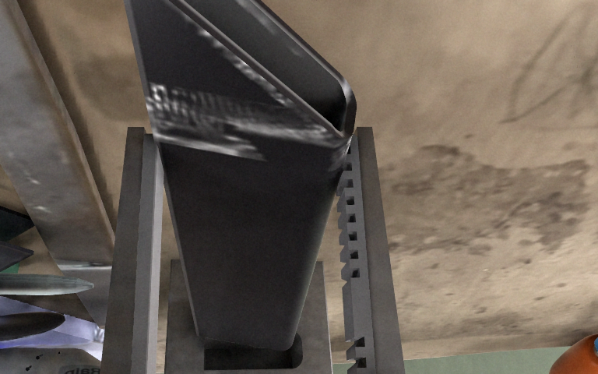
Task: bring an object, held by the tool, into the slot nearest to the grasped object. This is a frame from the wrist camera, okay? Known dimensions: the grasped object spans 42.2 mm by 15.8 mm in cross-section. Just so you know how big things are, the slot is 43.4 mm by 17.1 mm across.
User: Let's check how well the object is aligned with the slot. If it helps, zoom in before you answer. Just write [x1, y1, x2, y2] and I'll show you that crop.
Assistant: [120, 114, 380, 374]
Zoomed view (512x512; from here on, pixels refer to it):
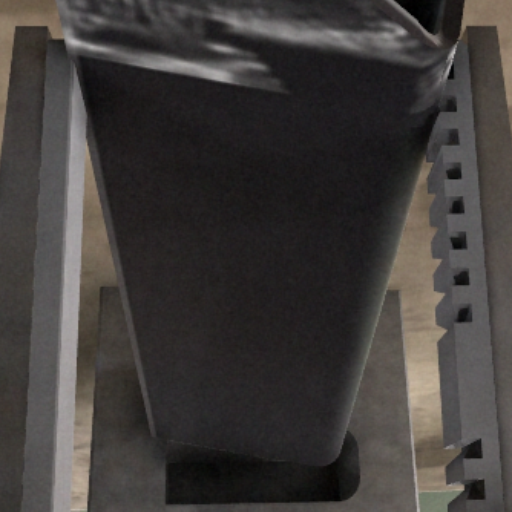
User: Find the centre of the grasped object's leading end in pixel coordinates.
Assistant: (251, 419)
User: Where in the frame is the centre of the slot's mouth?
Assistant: (264, 464)
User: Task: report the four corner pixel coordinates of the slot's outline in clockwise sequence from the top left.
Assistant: (167, 427), (357, 426), (361, 501), (165, 505)
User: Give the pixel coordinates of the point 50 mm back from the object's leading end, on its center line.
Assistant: (255, 339)
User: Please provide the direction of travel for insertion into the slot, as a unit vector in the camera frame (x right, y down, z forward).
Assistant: [-0.16, 0.51, 0.84]
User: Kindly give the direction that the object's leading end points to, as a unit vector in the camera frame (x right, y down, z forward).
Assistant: [-0.09, 0.51, 0.86]
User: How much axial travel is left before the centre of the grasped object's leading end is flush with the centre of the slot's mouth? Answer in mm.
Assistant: 2 mm
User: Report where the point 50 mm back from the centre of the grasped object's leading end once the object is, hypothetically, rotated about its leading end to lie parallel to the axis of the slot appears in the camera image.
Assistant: (275, 338)
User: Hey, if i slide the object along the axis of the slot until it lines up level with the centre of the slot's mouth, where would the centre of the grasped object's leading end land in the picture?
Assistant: (250, 422)
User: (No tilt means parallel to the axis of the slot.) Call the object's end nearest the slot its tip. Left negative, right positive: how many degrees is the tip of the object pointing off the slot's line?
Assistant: 4°
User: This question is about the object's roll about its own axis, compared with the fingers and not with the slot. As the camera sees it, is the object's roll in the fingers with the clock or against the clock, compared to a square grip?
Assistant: with the clock
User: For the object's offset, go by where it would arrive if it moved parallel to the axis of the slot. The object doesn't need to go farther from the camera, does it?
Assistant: No, it doesn't.
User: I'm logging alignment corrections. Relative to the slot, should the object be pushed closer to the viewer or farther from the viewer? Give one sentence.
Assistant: It should be pushed closer to the viewer.
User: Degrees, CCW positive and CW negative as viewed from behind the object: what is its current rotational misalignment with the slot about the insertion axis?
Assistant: -12°
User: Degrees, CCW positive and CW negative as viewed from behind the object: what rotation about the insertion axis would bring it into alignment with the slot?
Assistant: 12°
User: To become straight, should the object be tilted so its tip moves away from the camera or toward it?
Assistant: It should be tilted so its tip moves toward the camera.
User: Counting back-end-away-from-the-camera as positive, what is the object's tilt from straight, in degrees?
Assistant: -2 degrees
